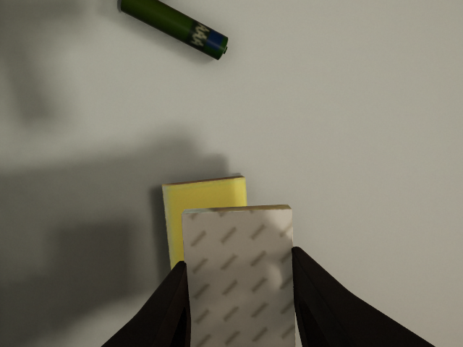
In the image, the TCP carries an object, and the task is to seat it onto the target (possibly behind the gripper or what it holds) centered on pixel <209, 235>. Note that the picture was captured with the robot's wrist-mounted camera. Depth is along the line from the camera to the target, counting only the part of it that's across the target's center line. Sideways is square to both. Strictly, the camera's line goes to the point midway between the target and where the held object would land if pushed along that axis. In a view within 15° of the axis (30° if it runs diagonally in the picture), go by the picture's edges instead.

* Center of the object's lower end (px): [239, 275]
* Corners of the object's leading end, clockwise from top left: [184, 208], [288, 204], [292, 339], [192, 343]
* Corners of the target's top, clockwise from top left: [162, 188], [245, 178], [251, 277], [173, 292]
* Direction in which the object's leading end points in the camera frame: [0.00, -0.10, 0.99]
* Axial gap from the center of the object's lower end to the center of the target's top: 37.5 mm
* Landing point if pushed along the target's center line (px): [217, 239]
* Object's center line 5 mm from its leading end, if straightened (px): [243, 281]

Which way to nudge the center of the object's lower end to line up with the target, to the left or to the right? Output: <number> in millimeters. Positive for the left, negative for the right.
+2.4

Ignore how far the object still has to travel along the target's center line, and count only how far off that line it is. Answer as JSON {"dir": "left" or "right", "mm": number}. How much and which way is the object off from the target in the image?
{"dir": "right", "mm": 2.4}

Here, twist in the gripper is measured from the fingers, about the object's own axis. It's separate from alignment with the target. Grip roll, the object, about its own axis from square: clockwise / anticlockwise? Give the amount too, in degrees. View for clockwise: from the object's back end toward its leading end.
Clockwise, 1.2°

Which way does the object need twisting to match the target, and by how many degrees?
Counterclockwise, 1.8°

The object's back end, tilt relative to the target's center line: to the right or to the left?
Left

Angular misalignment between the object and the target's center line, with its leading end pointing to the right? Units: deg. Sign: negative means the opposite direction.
+11.1

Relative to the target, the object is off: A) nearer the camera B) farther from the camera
B

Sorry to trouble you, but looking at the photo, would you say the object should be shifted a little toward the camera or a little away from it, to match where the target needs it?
toward

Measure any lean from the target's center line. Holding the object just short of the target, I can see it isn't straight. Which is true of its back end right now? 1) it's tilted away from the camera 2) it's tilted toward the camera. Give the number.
2

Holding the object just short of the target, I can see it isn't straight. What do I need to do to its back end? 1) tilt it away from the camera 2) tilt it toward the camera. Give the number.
1
